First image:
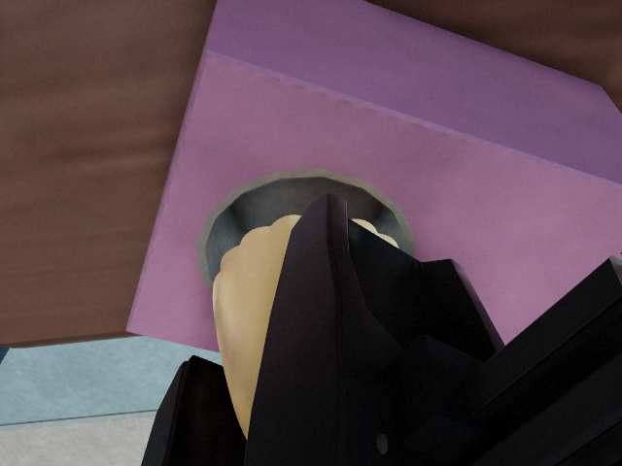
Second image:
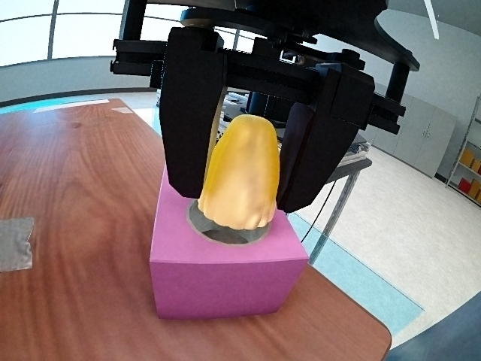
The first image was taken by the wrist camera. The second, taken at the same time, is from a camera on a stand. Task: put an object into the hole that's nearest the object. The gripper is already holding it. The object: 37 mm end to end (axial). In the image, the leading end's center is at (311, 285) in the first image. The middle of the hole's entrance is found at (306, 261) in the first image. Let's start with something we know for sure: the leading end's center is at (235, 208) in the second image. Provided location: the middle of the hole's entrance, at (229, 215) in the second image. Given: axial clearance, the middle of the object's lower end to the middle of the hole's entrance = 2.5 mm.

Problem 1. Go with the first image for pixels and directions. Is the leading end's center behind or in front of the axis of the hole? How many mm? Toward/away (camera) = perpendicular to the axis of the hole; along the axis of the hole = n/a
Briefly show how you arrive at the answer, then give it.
The first image: leading end at (311, 285), hole at (306, 261)
The second image: leading end at (235, 208), hole at (229, 215)
Let g be the gap along the axis, d the offset away from the first image's camera, and s the offset to the right in the first image
s ≈ 0.7 mm
In the first image it looks 3.8 mm out along the axis: 0.65 g + 0.76 d = 3.8
In the second image it looks 1.8 mm across the axis (right is positive): 0.8 d - 0.6 s = 1.8
Solving: g = 2.6 mm, d = 2.8 mm
=> Behind, 2.8 mm

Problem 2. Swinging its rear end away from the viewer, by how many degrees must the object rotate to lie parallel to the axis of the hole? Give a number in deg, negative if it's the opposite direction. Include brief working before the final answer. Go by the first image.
If it were straight, the object would be seen about 42° from end-on
It's seen about 45° from end-on
Its rear end leans 45 - 42 = 3° away from the viewer, so its leading end points toward the viewer
=> -3

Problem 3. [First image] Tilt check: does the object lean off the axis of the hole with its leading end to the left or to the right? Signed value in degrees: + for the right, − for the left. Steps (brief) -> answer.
Leading end at (311, 285)
10 mm back along its center line: (317, 332)
If it were straight, that would be at (312, 330)
The difference has a component of 4.6 px to the right
At about 6.73 px/mm, that's 4.6 / 6.73 = 0.7 mm
Its rear end leans asin(0.7 / 10) = 4° that way, so its leading end points to the left
=> -4

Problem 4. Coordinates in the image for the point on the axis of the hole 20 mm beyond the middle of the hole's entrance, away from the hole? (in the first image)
(307, 355)

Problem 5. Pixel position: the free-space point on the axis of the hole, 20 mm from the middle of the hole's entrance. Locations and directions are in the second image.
(239, 171)

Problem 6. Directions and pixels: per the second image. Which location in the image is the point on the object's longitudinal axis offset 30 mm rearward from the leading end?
(252, 135)

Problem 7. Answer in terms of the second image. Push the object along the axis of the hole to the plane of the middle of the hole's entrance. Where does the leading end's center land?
(234, 212)

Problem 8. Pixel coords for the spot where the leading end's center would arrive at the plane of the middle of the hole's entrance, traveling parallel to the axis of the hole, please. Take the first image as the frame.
(311, 274)

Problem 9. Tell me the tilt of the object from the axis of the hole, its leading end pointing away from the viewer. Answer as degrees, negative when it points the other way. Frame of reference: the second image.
-5
